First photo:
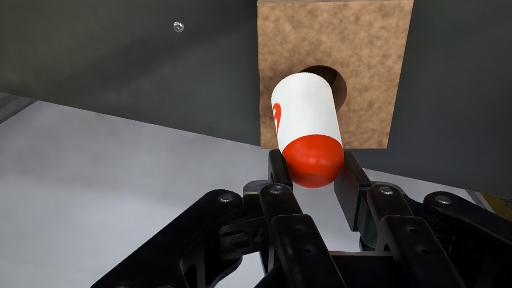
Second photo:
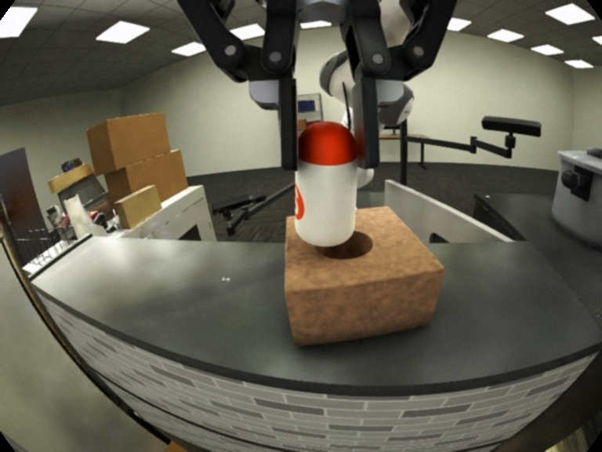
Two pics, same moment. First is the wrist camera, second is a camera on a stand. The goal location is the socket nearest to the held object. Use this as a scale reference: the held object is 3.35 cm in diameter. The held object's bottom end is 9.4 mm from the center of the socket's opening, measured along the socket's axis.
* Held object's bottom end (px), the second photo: (324, 228)
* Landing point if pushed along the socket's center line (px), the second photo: (325, 242)
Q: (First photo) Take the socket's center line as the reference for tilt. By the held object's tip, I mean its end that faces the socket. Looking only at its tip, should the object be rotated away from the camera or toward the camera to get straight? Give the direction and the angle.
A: Away from the camera, 15°
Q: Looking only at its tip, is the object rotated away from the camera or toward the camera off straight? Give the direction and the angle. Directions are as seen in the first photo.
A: Toward the camera, 15°
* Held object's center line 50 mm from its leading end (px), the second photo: (326, 145)
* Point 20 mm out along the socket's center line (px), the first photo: (321, 108)
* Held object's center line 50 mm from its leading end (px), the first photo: (313, 162)
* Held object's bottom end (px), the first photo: (300, 95)
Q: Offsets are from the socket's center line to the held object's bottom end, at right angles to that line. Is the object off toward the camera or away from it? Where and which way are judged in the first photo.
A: toward
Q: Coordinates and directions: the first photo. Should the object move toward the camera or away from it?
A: away
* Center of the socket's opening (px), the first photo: (317, 93)
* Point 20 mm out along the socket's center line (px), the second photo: (342, 211)
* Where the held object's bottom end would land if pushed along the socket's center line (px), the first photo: (299, 89)
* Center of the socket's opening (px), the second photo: (343, 243)
